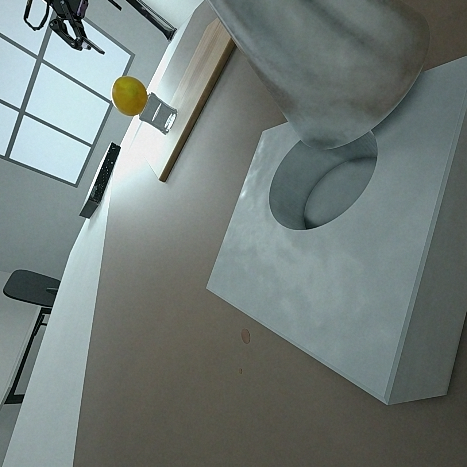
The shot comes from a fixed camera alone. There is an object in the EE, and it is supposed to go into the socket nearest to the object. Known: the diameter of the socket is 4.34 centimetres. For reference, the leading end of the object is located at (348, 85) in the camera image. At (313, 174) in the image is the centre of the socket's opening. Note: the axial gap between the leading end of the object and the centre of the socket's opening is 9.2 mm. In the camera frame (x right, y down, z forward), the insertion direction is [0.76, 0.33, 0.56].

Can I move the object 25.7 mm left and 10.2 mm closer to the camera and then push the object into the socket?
Not yet. Tilt the object's tail end 6° right and 3° farther from the camera, pivoting on its leading end. Then make that move, and guide it straight in.

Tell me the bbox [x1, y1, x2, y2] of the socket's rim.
[269, 120, 377, 230]

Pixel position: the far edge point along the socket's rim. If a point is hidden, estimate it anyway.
(293, 145)

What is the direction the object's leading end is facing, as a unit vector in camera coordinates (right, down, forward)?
[0.81, 0.23, 0.53]

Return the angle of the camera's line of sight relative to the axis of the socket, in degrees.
47°

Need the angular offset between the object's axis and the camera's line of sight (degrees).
52°

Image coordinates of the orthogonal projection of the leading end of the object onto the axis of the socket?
(298, 162)

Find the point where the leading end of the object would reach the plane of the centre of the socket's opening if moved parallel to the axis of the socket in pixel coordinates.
(361, 104)

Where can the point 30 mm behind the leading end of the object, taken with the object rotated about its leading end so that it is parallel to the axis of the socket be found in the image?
(290, 4)
